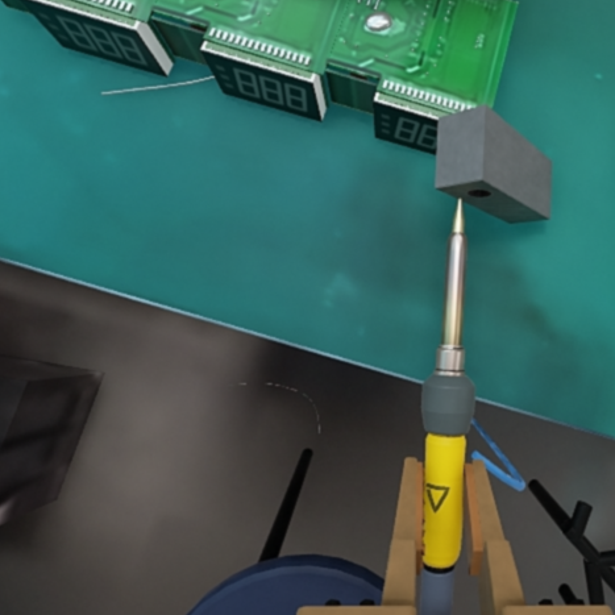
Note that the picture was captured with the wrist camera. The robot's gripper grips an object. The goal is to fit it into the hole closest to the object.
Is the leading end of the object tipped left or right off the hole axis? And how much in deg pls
Right, 1 degree

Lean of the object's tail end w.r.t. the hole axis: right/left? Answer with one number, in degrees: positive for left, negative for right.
1

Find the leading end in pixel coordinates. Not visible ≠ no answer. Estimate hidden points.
(460, 197)

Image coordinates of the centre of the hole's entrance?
(479, 193)

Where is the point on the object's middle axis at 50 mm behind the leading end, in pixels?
(452, 329)

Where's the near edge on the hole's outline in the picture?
(479, 189)

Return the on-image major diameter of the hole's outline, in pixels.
24 px

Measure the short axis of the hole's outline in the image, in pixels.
7 px

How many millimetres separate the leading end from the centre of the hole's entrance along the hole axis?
2 mm

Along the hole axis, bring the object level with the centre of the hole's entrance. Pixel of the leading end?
(460, 193)

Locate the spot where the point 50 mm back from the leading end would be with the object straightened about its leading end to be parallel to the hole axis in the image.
(454, 329)
